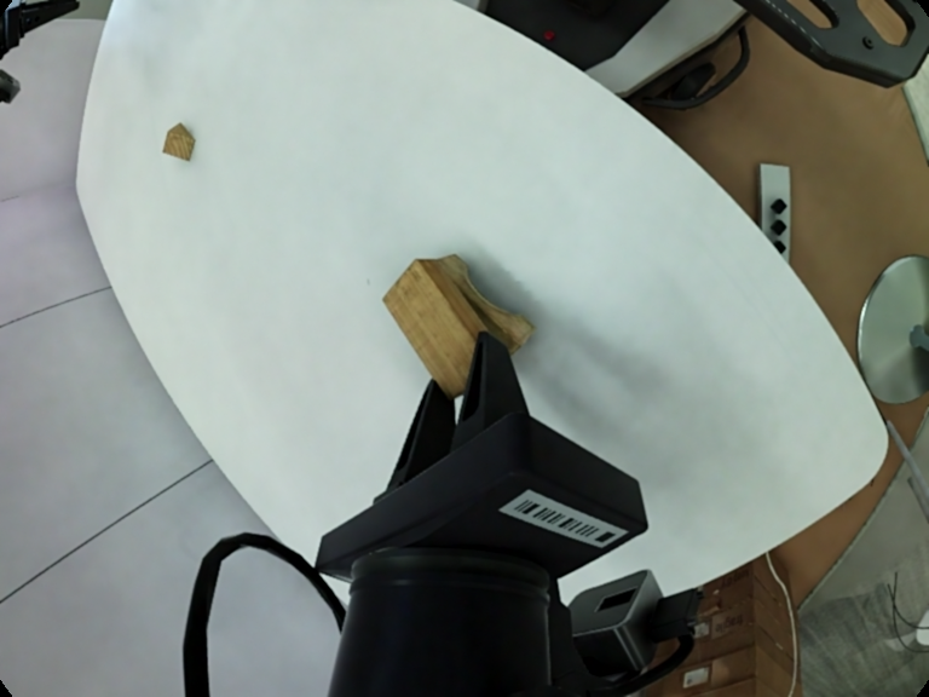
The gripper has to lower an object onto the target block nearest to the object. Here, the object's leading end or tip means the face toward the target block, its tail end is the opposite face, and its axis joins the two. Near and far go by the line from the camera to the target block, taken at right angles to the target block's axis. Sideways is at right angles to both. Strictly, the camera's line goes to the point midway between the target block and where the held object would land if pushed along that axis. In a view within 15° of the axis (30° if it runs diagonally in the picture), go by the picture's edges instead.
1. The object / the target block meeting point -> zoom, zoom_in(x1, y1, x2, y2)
zoom_in(350, 230, 550, 430)
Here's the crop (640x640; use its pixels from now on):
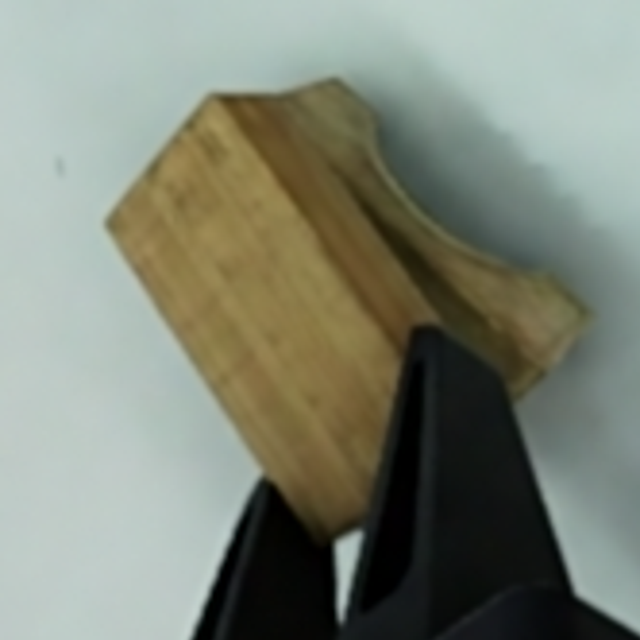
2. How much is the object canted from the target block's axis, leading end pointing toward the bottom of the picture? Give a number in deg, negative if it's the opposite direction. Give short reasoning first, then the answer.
Leading end at [325, 307]
10 mm back along its center line: [285, 315]
If it were straight, that would be at [292, 327]
The difference has a component of 13.7 px toward the top of the picture
At about 7.12 px/mm, that's 13.7 / 7.12 = 1.9 mm
Its tail end leans asin(1.9 / 10) = 11° that way, so its leading end points toward the bottom of the picture
Answer: 11
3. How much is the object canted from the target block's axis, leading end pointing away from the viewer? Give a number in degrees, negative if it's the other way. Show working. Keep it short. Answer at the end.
Leading end at [325, 307]
10 mm back along its center line: [285, 315]
If it were straight, that would be at [292, 327]
The difference has a component of 1.1 px away from the viewer
At about 5.88 px/mm, that's 1.1 / 5.88 = 0.2 mm
Its tail end leans asin(0.2 / 10) = 1° that way, so its leading end points toward the viewer
Answer: -1
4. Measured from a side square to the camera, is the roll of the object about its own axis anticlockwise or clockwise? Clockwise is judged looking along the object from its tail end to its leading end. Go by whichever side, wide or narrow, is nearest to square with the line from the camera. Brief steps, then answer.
Across its leading end, its midline runs from [219, 153] to [440, 473]
Square to the camera, that would run from [283, 110] to [367, 504]
So it's rolled about 27° anticlockwise
Answer: Anticlockwise
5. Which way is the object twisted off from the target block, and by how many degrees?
Clockwise, 7°
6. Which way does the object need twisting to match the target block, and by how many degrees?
Counterclockwise, 7°
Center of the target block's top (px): [342, 298]
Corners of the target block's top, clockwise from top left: [250, 94], [549, 371], [431, 496], [159, 234]
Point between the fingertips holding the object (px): [367, 420]
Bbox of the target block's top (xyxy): [159, 94, 549, 496]
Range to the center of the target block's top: 19.0 cm
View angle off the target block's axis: 32°
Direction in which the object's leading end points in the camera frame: [0.54, -0.17, 0.83]
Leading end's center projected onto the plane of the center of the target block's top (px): [342, 296]
